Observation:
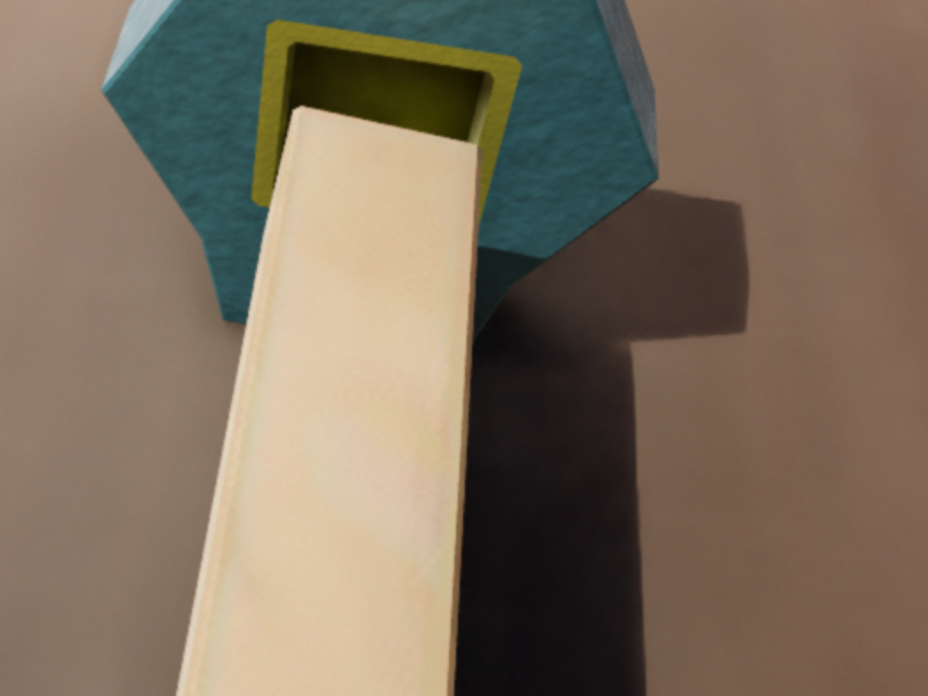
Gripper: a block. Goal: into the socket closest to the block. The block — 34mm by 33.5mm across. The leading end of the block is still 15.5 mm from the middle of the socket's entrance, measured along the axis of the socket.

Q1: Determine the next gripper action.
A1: Roll the block 5° counterclockwise, as seen from its tail end. Then slide it straight in.
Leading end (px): (368, 191)
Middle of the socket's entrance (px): (377, 136)
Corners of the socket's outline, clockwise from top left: (288, 40), (496, 73), (458, 222), (272, 192)
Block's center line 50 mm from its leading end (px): (341, 409)
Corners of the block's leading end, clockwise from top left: (295, 101), (484, 143), (434, 272), (263, 235)
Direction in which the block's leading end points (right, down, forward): [0.13, -0.76, 0.64]
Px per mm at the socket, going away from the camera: 4.0
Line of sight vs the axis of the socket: 41°
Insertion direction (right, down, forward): [0.14, -0.75, 0.64]
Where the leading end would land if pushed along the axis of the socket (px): (376, 135)
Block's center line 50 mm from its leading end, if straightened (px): (336, 407)
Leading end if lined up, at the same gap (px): (369, 192)
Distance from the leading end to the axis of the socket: 0.4 mm
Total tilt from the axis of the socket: 1°
